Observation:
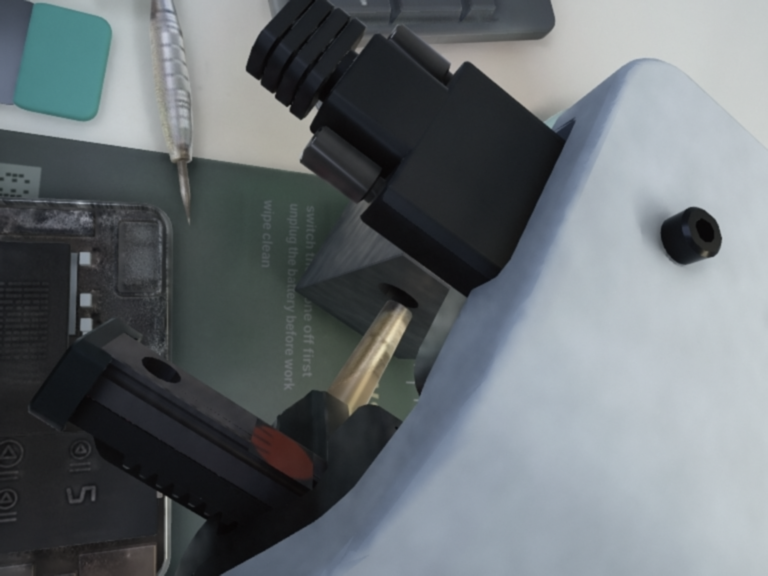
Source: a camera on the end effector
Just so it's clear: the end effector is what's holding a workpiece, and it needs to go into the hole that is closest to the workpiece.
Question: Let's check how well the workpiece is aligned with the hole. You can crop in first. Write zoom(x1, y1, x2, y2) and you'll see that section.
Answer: zoom(310, 260, 500, 450)
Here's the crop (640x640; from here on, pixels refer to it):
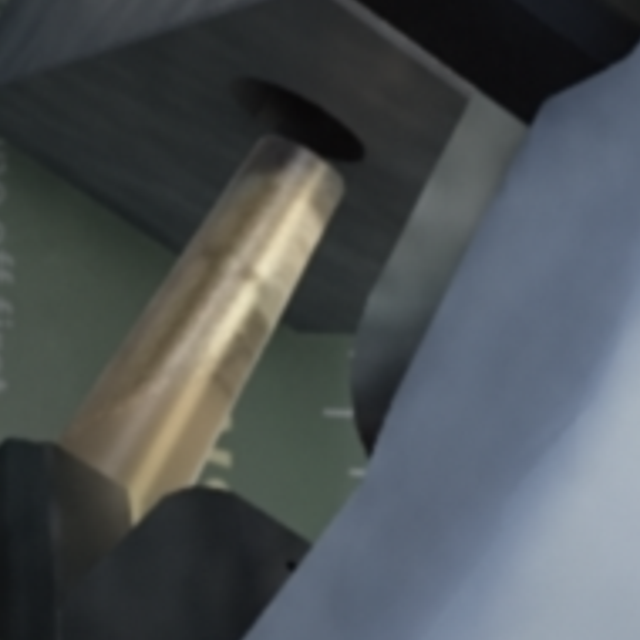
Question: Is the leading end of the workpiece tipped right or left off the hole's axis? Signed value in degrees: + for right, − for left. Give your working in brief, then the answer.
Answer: Leading end at (303, 161)
30 mm back along its center line: (135, 446)
If it were straight, that would be at (141, 450)
The difference has a component of 7.8 px left
At about 11.5 px/mm, that's 7.8 / 11.5 = 0.7 mm
Its tail end leans asin(0.7 / 30) = 1° that way, so its leading end points right
Final answer: 1
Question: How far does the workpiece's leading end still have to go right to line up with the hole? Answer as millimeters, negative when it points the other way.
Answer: -2.4
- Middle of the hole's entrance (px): (296, 120)
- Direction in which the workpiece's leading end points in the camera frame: [0.49, -0.81, 0.31]
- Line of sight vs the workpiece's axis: 73°
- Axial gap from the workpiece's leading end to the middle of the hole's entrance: 2.6 mm
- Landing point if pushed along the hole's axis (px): (316, 138)
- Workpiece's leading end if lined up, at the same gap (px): (283, 143)
